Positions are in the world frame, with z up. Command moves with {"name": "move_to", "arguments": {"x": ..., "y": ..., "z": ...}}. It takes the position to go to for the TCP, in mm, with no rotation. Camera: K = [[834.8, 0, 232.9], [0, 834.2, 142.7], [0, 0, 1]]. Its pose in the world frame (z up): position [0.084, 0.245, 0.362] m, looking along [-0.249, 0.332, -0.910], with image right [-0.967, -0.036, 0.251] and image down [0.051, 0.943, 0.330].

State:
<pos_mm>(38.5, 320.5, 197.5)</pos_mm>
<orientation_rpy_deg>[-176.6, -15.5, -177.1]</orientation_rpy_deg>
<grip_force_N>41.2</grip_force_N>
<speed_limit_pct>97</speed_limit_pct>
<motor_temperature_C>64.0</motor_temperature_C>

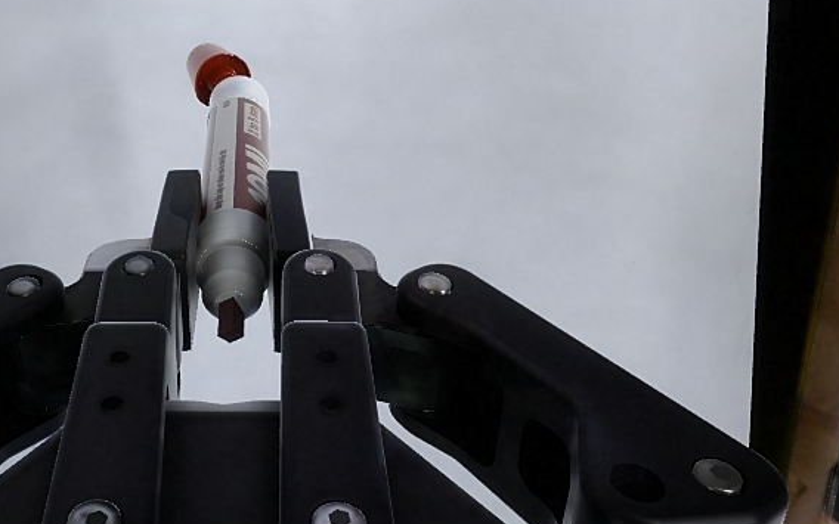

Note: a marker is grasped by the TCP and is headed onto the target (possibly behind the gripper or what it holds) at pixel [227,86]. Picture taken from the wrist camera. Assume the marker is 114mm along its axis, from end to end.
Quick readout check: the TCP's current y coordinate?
320.5
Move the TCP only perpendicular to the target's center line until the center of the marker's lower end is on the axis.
{"name": "move_to", "arguments": {"x": 39.8, "y": 317.7, "z": 197.5}}
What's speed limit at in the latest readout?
97%
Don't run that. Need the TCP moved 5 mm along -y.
{"name": "move_to", "arguments": {"x": 38.5, "y": 315.5, "z": 197.5}}
